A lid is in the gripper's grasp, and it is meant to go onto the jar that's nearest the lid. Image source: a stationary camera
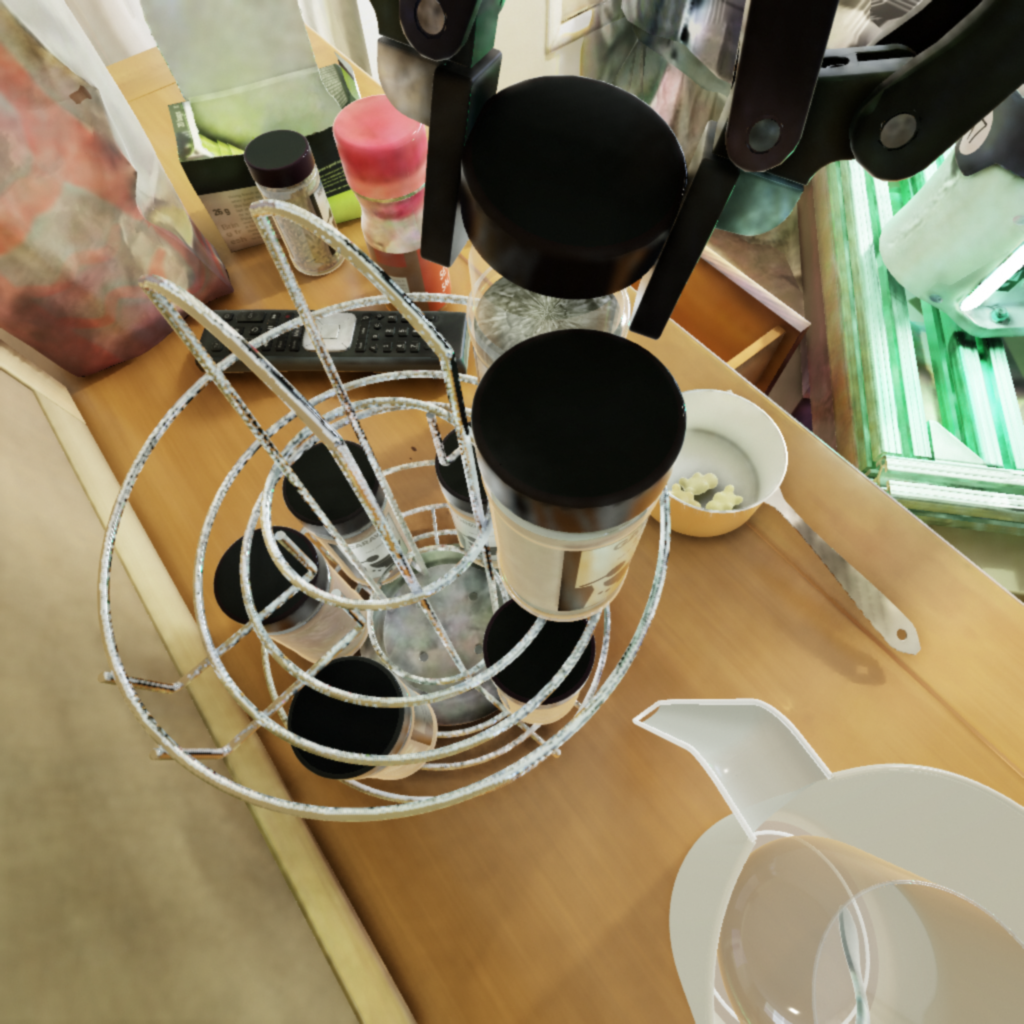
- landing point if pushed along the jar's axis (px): (559, 315)

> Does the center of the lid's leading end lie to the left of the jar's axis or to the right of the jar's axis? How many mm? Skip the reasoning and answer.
3.2 mm right
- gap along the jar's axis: 30.6 mm

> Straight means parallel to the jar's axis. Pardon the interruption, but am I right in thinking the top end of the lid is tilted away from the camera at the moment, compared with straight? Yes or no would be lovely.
No

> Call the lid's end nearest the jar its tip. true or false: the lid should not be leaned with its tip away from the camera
true
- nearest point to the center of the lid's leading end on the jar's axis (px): (551, 197)
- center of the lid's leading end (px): (565, 210)
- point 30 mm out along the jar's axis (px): (551, 199)
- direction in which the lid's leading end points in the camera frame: [-0.09, 0.28, 0.96]

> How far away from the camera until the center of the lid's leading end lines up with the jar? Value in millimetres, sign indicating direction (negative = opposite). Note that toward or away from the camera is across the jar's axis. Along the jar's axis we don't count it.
4.3

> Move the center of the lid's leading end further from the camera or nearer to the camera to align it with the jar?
further
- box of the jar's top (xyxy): [466, 244, 631, 369]
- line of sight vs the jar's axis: 45 degrees
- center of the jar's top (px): (548, 303)
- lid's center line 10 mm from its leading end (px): (574, 171)
